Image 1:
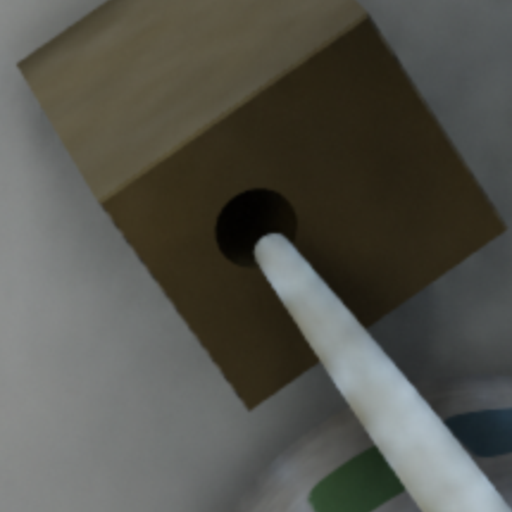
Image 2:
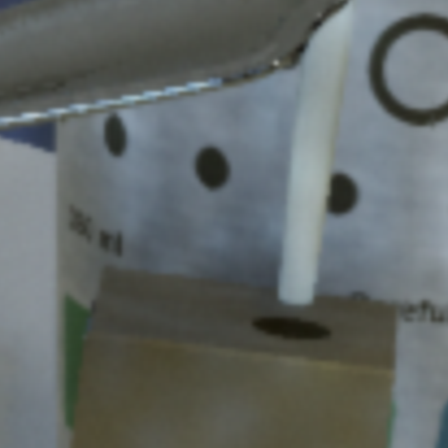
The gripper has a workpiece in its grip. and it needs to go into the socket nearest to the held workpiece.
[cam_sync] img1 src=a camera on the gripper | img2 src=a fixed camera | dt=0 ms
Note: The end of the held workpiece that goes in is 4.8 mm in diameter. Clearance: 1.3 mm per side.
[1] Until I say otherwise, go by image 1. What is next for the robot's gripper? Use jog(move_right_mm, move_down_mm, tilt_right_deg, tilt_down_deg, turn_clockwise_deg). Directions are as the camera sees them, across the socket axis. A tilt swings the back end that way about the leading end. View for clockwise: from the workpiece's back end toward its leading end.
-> jog(-0.8, -1.3, 0, 0, 0)
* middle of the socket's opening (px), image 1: [256, 228]
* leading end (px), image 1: [271, 249]
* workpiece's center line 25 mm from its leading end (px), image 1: [349, 354]
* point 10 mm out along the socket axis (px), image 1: [284, 267]
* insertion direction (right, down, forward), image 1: [-0.27, -0.29, 0.92]
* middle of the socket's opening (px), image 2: [291, 328]
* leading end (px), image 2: [294, 301]
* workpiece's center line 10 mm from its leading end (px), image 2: [307, 198]
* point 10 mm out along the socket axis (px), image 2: [304, 225]
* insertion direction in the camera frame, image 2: [-0.12, 0.97, 0.23]
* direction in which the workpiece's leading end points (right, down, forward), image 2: [-0.11, 0.97, 0.23]
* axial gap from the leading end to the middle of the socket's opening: 2.2 mm
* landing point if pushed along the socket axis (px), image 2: [291, 324]
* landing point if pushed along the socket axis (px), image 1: [265, 241]
